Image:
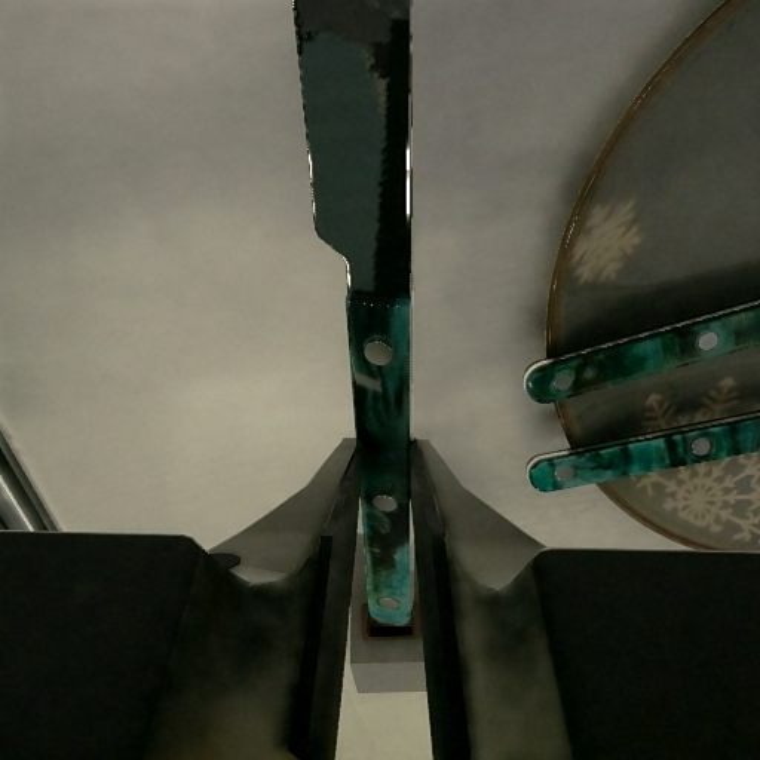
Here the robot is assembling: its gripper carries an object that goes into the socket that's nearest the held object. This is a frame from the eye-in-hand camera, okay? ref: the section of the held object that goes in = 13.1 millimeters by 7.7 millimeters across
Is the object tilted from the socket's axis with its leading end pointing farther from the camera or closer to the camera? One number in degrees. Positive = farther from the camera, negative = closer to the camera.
-13
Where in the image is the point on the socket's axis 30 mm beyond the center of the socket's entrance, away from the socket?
[389, 588]
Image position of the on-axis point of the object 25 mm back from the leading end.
[390, 568]
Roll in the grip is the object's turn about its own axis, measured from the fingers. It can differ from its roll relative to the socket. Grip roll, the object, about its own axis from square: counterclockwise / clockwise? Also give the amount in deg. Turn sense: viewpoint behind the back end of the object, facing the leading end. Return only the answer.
11° clockwise
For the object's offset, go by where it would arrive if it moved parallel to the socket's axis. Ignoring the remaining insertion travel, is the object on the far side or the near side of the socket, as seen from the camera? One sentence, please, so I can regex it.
It is on the far side.
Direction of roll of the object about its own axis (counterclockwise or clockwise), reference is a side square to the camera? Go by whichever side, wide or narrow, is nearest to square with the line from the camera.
clockwise
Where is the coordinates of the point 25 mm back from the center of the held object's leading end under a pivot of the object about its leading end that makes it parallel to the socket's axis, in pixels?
[390, 587]
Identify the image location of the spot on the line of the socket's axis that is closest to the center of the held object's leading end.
[390, 620]
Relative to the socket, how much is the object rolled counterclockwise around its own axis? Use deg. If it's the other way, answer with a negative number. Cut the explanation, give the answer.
-13
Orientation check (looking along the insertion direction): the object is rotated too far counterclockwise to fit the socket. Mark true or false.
False
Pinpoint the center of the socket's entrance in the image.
[390, 620]
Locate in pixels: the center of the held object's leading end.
[391, 614]
